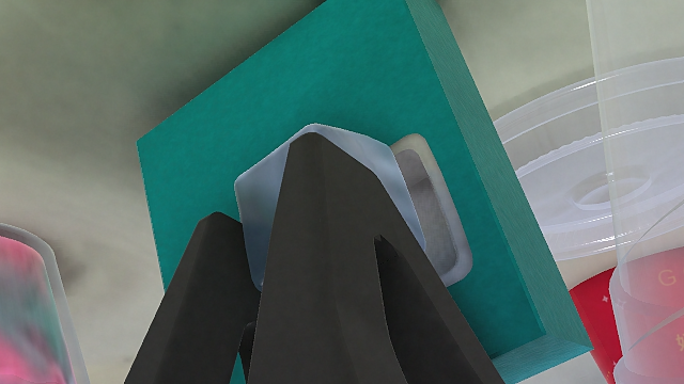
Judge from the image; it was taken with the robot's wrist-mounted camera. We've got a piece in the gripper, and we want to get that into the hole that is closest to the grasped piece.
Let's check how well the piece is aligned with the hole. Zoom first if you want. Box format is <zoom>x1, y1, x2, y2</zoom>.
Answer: <zoom>210, 54, 540, 384</zoom>
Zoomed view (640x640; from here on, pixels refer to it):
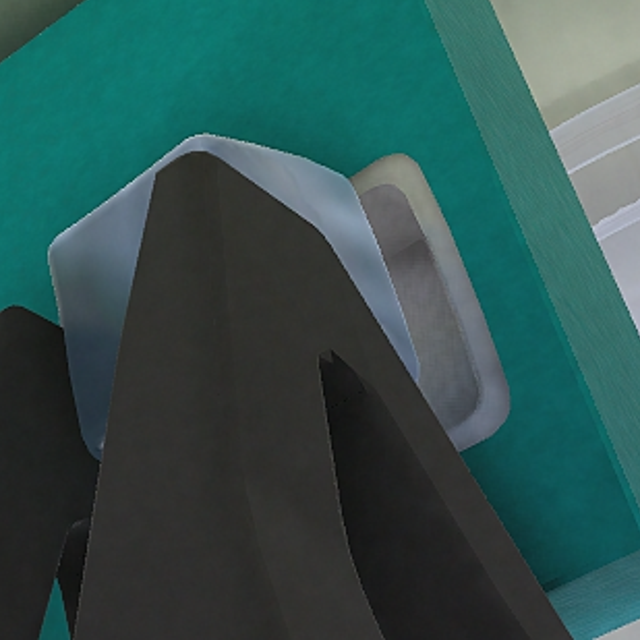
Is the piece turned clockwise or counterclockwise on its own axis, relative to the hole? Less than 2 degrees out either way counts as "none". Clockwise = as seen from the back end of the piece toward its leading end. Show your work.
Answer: Across its leading end, its midline runs from (277, 229) to (339, 439)
Matched to the hole, that would run from (272, 232) to (344, 436)
So it's rolled about 3° clockwise
Answer: Clockwise
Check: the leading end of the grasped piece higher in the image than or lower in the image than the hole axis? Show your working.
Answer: Leading end at (307, 331), hole at (330, 349)
Gap along the axis ≈ 3.5 mm
Pushed straight in, it lands at (331, 341)
Its miss has a component of 7.8 px up in the image
Scale that way ≈ 13.01 px/mm
Offset = 7.8 / 13.01 = 0.6 mm
Answer: Higher
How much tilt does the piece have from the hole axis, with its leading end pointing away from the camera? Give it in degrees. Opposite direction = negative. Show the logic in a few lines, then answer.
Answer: Leading end at (307, 331)
10 mm back along its center line: (217, 311)
If it were straight, that would be at (230, 299)
The difference has a component of 8.2 px away from the camera
At about 11.11 px/mm, that's 8.2 / 11.11 = 0.7 mm
Its back end leans asin(0.7 / 10) = 4° that way, so its leading end points toward the camera
Answer: -4
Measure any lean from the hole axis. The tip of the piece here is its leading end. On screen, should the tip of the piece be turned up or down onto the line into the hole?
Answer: down
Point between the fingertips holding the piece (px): (147, 273)
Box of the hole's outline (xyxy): [190, 170, 492, 528]
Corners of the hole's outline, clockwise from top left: (190, 299), (400, 170), (492, 406), (259, 528)
